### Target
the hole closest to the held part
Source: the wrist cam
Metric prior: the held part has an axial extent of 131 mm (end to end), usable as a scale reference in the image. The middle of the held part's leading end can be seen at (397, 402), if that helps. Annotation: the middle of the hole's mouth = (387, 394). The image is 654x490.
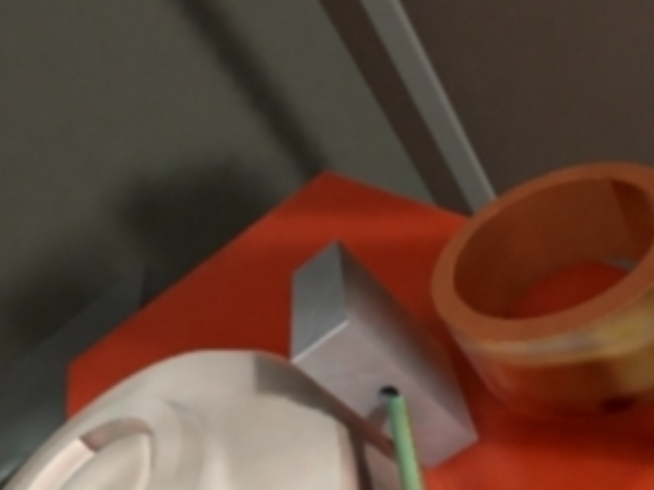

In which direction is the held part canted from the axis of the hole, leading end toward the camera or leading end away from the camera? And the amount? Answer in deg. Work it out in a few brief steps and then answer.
If it were straight, the held part would be seen about 45° from end-on
It's seen about 58° from end-on
Its tail end leans 58 - 45 = 13° away from the camera, so its leading end points toward the camera
So: toward, 13°

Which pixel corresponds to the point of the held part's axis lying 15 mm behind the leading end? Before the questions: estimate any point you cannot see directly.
(405, 443)

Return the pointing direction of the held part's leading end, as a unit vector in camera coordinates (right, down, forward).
[-0.18, -0.72, 0.67]

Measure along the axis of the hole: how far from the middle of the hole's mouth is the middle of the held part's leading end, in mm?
6.6 mm

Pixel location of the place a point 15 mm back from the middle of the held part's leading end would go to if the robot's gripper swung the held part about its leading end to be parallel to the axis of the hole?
(404, 436)

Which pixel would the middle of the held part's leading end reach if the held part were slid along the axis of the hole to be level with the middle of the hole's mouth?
(394, 388)

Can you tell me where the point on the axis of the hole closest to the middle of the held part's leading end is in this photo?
(390, 408)
